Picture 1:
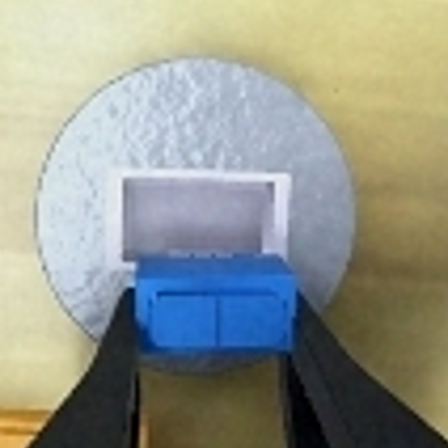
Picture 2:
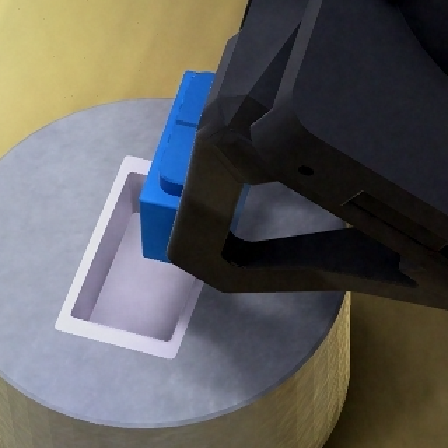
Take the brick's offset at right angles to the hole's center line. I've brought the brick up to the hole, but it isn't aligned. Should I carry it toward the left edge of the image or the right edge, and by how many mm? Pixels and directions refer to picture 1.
The left edge, 1.0 mm

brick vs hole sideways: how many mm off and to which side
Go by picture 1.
1.0 mm, right

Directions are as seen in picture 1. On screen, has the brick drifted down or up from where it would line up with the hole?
Down

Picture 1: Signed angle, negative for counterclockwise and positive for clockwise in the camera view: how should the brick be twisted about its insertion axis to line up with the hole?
2°

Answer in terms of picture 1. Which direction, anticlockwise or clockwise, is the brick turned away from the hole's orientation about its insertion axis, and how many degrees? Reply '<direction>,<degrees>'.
anticlockwise,2

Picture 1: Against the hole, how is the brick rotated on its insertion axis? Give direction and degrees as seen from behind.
Anticlockwise 2°
